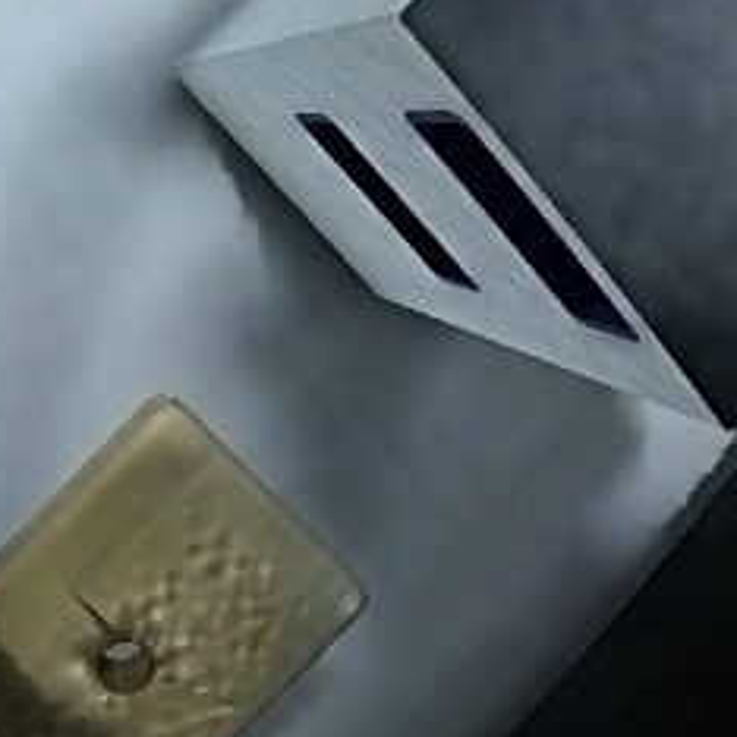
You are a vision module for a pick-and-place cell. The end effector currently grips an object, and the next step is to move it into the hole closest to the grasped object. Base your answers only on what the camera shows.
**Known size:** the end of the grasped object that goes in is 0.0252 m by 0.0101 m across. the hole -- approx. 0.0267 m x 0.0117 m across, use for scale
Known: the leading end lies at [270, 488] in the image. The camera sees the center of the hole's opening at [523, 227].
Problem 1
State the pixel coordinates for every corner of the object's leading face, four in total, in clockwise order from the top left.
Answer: [163, 382], [351, 567], [381, 596], [174, 395]
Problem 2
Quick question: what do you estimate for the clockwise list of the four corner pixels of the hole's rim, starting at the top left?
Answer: [410, 121], [463, 121], [634, 334], [571, 315]
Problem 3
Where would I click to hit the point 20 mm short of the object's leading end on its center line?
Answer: [104, 650]
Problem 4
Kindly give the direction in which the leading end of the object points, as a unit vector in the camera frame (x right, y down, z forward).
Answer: [0.71, -0.70, 0.09]
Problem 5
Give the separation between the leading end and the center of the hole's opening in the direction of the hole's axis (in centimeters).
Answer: 3.34 cm
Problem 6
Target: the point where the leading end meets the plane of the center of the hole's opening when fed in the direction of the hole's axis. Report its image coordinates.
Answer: [532, 213]
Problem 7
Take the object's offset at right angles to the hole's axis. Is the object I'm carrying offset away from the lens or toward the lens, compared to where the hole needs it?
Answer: It's offset toward the lens.
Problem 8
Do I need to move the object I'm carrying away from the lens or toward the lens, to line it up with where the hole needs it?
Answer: I need to move it away from the lens.
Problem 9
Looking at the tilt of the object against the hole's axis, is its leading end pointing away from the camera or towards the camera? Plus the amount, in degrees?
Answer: away, 1°
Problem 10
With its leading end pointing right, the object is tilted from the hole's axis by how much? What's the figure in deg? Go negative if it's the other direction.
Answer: 0
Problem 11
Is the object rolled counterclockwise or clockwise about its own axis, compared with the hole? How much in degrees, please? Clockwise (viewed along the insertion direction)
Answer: counterclockwise, 9°
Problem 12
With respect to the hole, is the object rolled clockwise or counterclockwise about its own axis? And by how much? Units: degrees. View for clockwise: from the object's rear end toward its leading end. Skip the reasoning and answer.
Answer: counterclockwise, 9°
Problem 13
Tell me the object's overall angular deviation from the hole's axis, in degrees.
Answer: 1°
